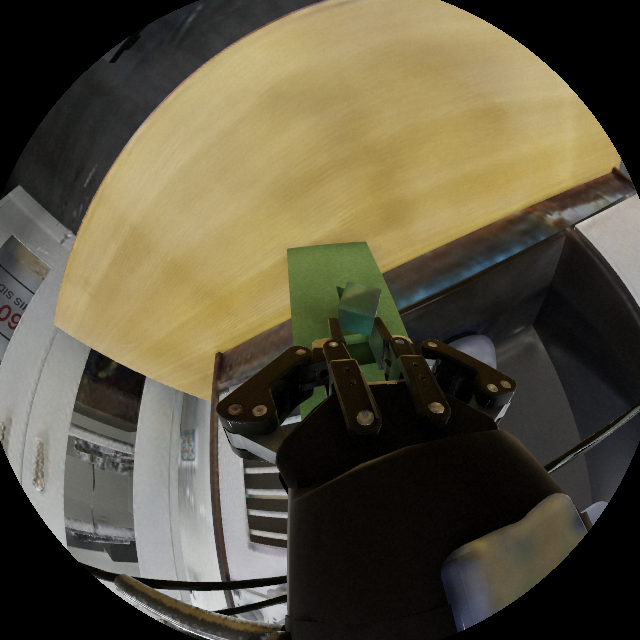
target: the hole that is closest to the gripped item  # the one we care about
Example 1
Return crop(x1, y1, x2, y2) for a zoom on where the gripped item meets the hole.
crop(280, 270, 410, 400)
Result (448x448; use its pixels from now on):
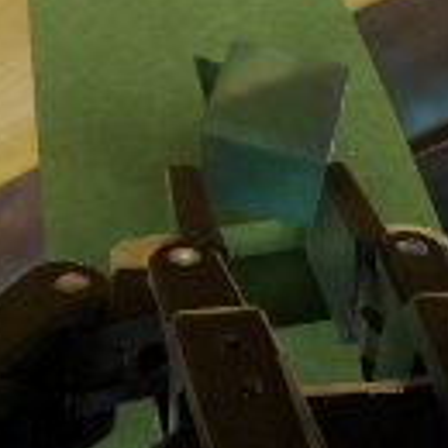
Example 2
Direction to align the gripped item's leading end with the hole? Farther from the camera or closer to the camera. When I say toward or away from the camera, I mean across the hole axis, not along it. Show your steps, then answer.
Leading end at (268, 168), hole at (278, 271)
Gap along the axis ≈ 16.4 mm
Pushed straight in, it lands at (261, 210)
Its miss has a component of 56.9 px farther from the camera
Scale that way ≈ 3.65 px/mm
Offset = 56.9 / 3.65 = 15.6 mm
Answer: closer
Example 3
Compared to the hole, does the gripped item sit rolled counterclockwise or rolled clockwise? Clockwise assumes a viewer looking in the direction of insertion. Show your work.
Across its leading end, its midline runs from (214, 154) to (324, 183)
Matched to the hole, that would run from (212, 177) to (323, 160)
So it's rolled about 28° clockwise
Answer: clockwise
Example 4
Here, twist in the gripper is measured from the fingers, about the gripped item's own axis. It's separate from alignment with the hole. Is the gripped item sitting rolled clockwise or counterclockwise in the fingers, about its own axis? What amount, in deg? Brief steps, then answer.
Across its leading end, its midline runs from (214, 154) to (324, 183)
Square in the fingers, that would run from (211, 172) to (324, 165)
So it's rolled about 22° clockwise
Answer: clockwise, 22 deg
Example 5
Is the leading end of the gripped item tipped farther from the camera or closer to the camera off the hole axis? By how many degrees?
farther, 3 deg
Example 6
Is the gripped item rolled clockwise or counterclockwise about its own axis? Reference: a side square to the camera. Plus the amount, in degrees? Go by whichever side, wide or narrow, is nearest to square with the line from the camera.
clockwise, 8 deg
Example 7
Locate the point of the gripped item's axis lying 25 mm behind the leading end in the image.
(277, 96)
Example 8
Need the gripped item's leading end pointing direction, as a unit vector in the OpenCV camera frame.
[0.06, 0.56, 0.83]
